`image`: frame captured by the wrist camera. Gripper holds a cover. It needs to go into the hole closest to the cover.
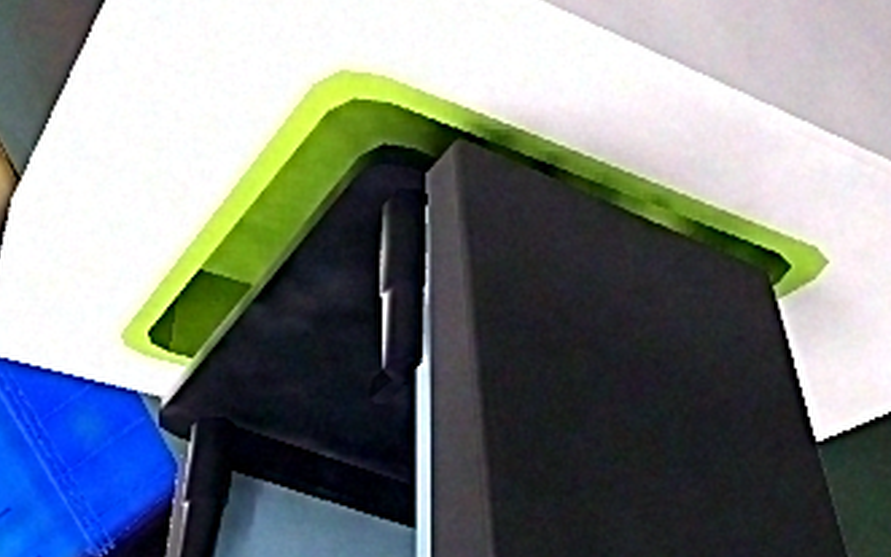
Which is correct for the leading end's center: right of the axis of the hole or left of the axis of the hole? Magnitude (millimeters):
Right, 0.1 mm
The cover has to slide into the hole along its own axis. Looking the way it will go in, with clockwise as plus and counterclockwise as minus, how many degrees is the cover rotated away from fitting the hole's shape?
+2°
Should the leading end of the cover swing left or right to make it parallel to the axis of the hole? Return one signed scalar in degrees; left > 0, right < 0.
-1
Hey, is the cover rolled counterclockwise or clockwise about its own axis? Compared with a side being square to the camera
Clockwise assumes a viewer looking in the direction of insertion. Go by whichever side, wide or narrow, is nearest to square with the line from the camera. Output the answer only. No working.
Clockwise
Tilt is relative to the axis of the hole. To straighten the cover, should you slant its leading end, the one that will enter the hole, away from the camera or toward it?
toward
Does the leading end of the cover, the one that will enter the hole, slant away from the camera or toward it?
away
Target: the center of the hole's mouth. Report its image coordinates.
(443, 308)
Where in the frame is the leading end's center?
(443, 362)
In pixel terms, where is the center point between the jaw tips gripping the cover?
(443, 384)
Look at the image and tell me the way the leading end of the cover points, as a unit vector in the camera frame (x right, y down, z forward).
[0.03, -0.83, 0.56]
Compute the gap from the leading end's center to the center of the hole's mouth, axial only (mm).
5.7 mm
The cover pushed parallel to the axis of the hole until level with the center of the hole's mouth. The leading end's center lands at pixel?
(445, 307)
